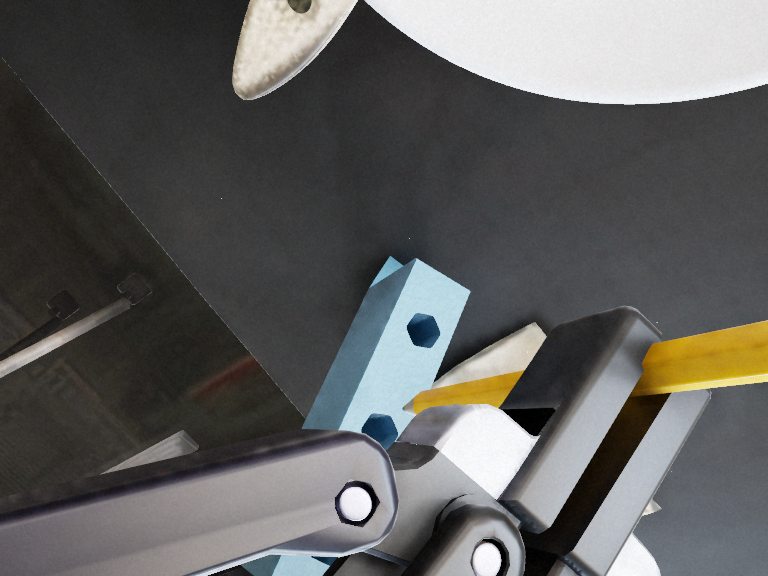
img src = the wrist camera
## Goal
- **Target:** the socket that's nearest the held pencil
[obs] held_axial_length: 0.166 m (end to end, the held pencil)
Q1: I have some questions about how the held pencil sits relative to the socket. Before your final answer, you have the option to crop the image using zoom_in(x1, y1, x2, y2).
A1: zoom_in(320, 320, 470, 470)
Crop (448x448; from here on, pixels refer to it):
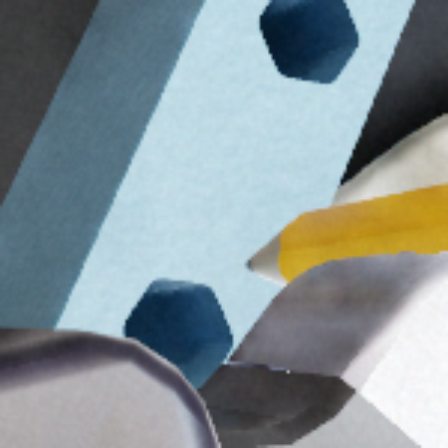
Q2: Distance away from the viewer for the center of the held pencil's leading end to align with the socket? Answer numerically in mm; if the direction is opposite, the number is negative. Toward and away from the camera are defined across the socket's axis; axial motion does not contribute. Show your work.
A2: Leading end at [250, 265], socket at [178, 335]
Gap along the axis ≈ 21.5 mm
Pushed straight in, it lands at [167, 279]
Its miss has a component of 4.7 px toward the viewer
Scale that way ≈ 8.98 px/mm
Offset = 4.7 / 8.98 = 0.5 mm
Answer: 0.5
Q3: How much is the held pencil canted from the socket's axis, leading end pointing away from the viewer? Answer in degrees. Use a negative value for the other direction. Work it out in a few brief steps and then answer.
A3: If it were straight, the held pencil would be seen about 24° from end-on
It's seen about 25° from end-on
Its rear end leans 25 - 24 = 1° away from the viewer, so its leading end points toward the viewer
Answer: -1
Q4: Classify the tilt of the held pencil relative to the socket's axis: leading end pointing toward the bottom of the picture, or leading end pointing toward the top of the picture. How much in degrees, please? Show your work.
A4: Leading end at [250, 265]
30 mm back along its center line: [404, 241]
If it were straight, that would be at [399, 241]
The difference has a component of 0.9 px toward the bottom of the picture
At about 12.6 px/mm, that's 0.9 / 12.6 = 0.1 mm
Its rear end leans asin(0.1 / 30) = 0° that way
Answer: 0°
